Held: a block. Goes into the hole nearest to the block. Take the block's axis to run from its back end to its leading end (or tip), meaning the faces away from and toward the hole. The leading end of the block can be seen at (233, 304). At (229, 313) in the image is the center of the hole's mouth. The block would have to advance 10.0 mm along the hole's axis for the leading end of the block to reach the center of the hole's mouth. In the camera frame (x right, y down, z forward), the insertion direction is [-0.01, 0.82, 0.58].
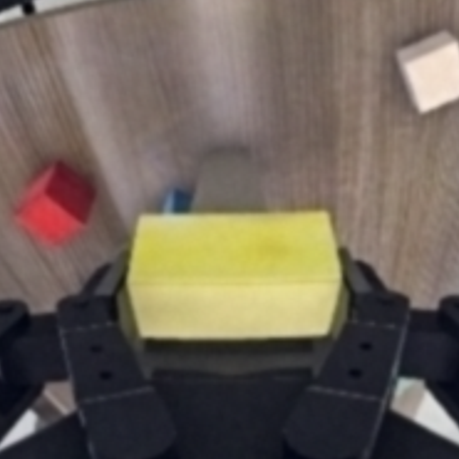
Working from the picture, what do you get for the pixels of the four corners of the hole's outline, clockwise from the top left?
(144, 276), (313, 276), (324, 351), (133, 351)

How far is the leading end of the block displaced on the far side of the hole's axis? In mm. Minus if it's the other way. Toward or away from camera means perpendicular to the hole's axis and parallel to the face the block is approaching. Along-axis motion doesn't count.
-3.3

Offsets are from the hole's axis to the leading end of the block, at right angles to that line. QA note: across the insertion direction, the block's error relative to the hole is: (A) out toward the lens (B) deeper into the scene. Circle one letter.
A

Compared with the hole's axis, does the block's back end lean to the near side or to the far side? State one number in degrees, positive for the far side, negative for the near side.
0.7

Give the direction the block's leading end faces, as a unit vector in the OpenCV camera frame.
[0.02, 0.82, 0.57]

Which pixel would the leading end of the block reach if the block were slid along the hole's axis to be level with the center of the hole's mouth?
(233, 321)

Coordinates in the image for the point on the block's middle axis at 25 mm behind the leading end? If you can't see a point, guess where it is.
(231, 254)

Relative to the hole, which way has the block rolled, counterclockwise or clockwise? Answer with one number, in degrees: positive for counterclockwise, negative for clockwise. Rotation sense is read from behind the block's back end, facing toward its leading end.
-0.3

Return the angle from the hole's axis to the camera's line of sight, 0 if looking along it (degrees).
35.0 deg

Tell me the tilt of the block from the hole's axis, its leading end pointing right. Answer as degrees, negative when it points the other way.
1.8

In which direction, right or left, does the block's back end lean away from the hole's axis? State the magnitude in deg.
left, 1.8 deg
